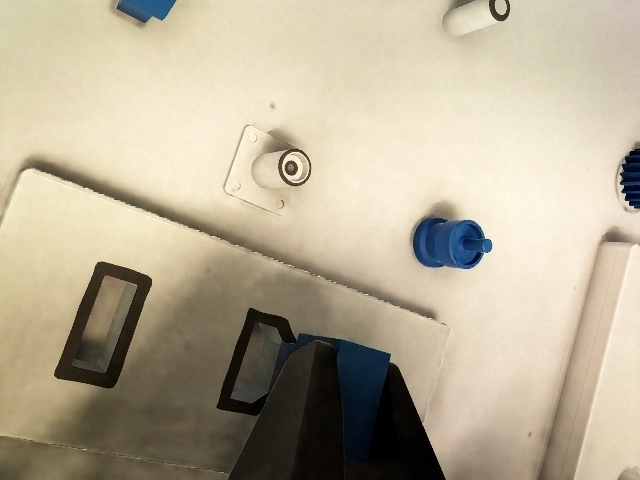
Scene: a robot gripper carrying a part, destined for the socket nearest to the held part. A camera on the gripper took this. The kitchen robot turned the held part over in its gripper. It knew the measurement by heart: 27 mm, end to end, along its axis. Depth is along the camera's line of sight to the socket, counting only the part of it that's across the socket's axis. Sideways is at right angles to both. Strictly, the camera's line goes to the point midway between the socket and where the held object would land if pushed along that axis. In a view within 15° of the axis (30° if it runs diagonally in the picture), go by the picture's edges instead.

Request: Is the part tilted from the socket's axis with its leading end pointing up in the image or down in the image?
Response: Down
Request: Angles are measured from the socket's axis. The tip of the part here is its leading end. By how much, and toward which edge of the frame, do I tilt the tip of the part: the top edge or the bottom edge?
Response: 5° toward the top edge
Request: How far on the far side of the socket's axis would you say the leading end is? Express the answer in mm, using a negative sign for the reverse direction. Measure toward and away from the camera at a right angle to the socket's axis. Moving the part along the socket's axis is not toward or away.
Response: 2.9
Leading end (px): [287, 381]
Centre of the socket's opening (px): [261, 364]
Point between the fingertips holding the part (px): [335, 356]
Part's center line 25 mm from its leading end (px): [348, 399]
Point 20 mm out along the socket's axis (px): [302, 385]
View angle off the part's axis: 29°
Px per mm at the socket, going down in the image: 4.4
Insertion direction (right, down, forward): [-0.51, -0.04, 0.86]
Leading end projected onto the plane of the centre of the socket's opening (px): [269, 372]
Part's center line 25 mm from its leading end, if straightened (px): [348, 412]
